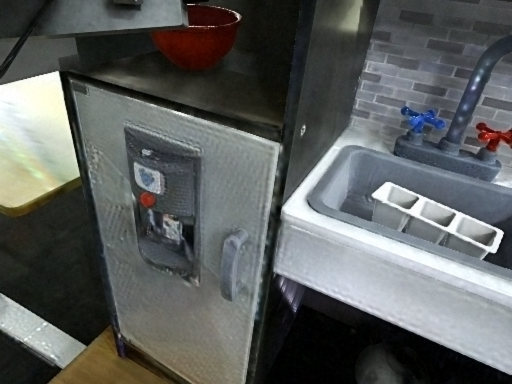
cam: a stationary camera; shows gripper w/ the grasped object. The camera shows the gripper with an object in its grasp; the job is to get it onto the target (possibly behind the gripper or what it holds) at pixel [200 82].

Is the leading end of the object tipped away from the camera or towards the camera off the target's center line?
away

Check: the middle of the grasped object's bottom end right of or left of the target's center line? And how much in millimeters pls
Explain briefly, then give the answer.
Leading end at [195, 63], target at [200, 82]
Gap along the axis ≈ 19.9 mm
Pushed straight on, it lands at [195, 79]
Its miss has a component of 5.6 px left
Scale that way ≈ 0.83 px/mm
Offset = 5.6 / 0.83 = 6.7 mm
=> left, 6.7 mm

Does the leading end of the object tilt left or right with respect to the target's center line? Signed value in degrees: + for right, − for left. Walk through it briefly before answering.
Leading end at [195, 63]
50 mm back along its center line: [193, 17]
If it were straight, that would be at [195, 16]
The difference has a component of 1.7 px left
At about 0.91 px/mm, that's 1.7 / 0.91 = 1.9 mm
Its top leans asin(1.9 / 50) = 2° that way, so its leading end points right
=> 2

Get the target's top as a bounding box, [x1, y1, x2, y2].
[65, 52, 328, 132]

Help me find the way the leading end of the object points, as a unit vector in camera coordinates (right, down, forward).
[-0.07, 0.78, 0.62]
